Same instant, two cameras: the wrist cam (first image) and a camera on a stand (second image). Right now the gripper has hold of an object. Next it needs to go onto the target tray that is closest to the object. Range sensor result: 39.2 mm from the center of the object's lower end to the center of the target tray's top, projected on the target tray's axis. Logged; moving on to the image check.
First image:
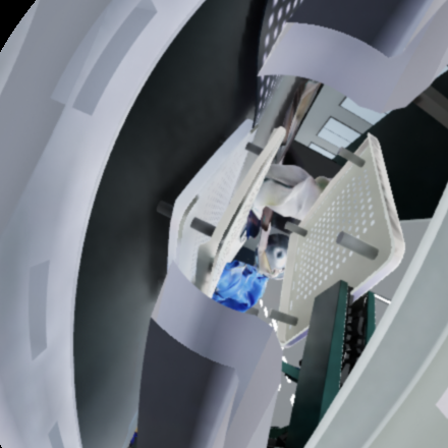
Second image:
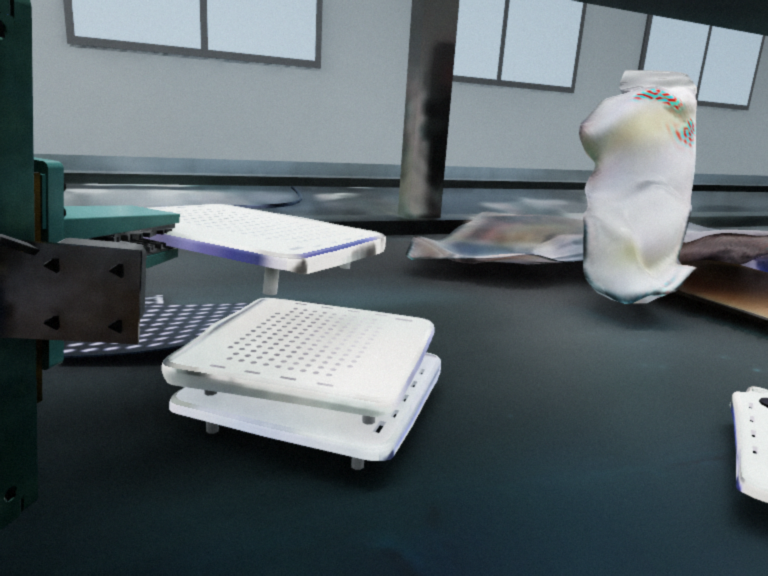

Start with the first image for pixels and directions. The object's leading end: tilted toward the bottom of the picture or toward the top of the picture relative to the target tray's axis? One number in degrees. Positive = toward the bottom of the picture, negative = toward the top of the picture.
1
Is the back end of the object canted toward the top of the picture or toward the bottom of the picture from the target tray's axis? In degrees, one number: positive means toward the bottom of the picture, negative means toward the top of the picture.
-1
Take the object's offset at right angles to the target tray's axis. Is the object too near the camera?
Yes
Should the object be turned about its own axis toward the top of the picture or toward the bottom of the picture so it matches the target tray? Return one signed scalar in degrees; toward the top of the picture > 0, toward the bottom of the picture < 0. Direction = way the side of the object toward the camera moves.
-6
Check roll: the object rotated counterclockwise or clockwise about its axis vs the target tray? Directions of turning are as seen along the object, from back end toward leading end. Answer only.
Clockwise
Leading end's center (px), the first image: (304,228)
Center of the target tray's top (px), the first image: (239,226)
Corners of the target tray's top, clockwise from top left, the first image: (290,124), (246,219), (201,322), (221,243)
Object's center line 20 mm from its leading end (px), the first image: (331,241)
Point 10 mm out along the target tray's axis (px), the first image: (251,232)
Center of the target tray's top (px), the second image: (312,337)
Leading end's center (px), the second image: (244,263)
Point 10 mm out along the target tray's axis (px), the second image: (313,320)
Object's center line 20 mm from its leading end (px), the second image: (247,226)
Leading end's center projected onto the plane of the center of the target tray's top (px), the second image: (245,333)
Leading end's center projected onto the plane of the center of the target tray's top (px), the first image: (247,202)
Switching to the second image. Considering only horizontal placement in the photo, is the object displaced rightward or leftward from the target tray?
It's displaced leftward.
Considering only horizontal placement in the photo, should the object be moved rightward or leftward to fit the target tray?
It should be moved rightward.
